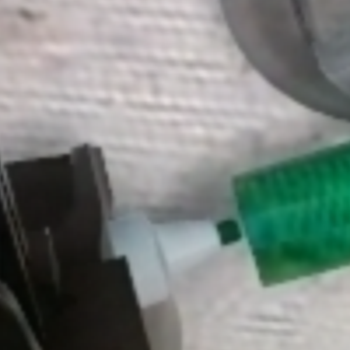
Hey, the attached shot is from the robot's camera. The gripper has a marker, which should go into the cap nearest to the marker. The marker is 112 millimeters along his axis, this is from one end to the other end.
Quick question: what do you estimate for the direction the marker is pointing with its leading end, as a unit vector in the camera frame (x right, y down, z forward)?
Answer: [0.96, -0.27, 0.10]

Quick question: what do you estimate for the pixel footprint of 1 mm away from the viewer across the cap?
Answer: 0.0

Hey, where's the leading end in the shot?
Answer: [238, 228]

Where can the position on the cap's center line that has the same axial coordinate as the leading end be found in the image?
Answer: [239, 233]

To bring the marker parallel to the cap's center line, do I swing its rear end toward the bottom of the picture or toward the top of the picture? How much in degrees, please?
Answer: up, 2°

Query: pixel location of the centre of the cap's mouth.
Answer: [245, 231]

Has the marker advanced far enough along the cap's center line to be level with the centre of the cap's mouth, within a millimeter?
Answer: yes

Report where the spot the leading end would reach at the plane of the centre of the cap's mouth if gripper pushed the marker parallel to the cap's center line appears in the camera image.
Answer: [244, 227]

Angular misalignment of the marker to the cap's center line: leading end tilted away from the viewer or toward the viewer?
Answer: away
